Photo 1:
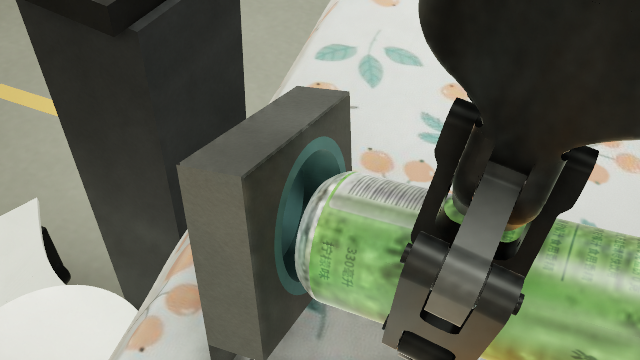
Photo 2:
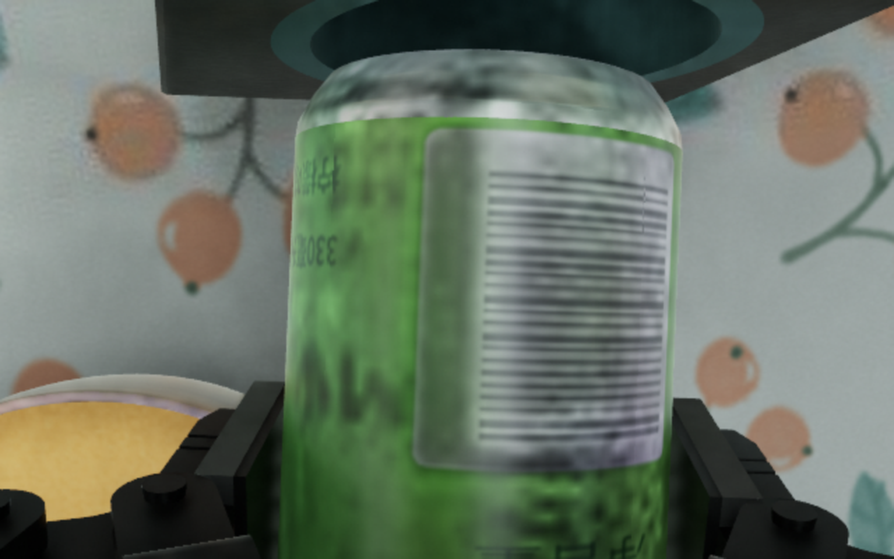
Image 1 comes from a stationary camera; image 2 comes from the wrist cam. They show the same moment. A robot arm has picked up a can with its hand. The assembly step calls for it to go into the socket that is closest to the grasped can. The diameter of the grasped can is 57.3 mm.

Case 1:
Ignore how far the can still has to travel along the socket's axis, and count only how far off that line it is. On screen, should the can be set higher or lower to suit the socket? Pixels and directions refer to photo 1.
higher

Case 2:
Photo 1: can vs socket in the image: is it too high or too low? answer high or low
low

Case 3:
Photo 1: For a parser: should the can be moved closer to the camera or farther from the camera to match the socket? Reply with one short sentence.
It should be moved closer to the camera.

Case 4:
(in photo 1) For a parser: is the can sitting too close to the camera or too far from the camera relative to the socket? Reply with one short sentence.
It is too far from the camera.

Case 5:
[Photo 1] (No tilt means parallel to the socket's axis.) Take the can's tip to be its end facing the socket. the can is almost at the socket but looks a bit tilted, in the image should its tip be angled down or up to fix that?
its tip should be angled down.

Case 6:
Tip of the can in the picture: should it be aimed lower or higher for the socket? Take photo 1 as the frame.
lower

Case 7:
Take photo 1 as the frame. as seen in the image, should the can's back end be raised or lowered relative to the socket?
it should be raised.
